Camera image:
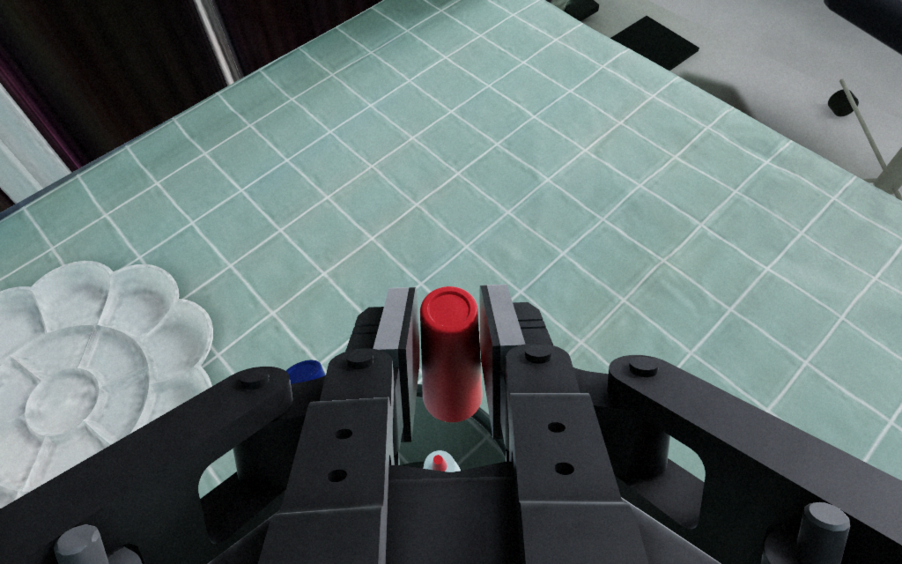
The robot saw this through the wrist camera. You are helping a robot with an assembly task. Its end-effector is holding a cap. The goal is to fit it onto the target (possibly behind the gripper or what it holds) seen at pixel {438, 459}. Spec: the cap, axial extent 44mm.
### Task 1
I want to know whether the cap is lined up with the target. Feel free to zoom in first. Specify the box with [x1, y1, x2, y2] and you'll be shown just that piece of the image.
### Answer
[390, 340, 540, 490]
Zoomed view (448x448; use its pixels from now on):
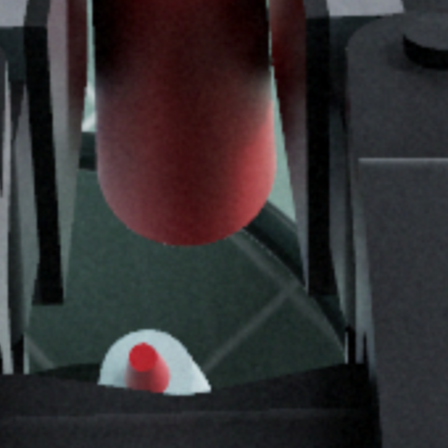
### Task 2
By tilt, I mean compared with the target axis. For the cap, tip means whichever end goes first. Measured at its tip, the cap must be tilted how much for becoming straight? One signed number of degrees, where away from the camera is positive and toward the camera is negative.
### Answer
+4°
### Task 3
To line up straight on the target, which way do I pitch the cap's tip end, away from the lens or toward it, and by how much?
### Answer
Away from the lens, 4°
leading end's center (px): (186, 163)
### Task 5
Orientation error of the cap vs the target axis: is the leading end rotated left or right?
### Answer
left
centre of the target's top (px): (143, 357)
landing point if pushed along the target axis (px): (195, 249)
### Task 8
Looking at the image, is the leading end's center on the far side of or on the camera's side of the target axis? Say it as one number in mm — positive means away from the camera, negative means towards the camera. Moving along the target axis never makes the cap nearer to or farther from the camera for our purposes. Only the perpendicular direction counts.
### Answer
10.5
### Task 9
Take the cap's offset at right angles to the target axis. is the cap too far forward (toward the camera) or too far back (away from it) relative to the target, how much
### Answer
too far back, 10.5 mm
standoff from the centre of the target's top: 23.9 mm
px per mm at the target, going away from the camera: 9.6
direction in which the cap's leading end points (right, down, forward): [0.02, 0.60, 0.80]
